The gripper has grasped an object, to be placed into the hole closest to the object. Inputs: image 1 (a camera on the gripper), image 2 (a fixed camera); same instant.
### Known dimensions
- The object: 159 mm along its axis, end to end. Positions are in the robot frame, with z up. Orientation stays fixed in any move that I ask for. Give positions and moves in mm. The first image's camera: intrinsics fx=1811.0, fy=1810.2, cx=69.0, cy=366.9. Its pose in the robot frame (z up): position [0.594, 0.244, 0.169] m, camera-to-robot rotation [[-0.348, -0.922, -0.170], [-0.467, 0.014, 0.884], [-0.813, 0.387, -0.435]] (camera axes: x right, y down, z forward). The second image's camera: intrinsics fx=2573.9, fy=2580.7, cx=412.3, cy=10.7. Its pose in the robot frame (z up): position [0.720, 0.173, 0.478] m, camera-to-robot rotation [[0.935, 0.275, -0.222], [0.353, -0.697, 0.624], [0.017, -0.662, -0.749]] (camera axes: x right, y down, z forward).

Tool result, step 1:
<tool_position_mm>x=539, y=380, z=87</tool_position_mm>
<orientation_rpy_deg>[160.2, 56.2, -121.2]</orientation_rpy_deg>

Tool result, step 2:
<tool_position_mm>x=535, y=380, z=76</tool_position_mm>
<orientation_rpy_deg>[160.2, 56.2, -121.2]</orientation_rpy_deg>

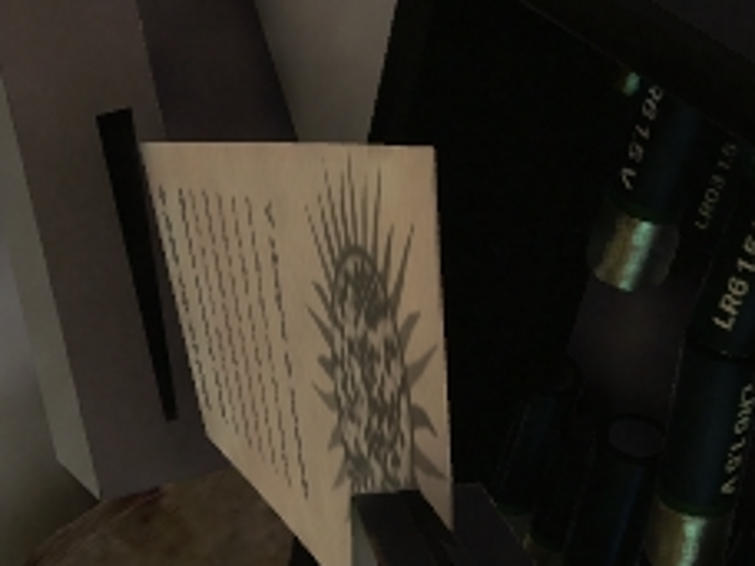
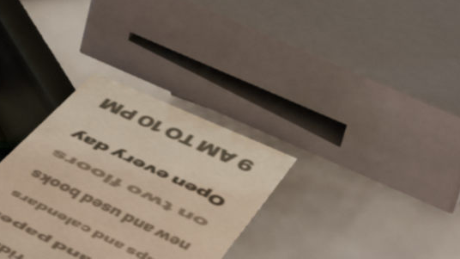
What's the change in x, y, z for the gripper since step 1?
x=-4, y=0, z=-11
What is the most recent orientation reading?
[160.2, 56.2, -121.2]
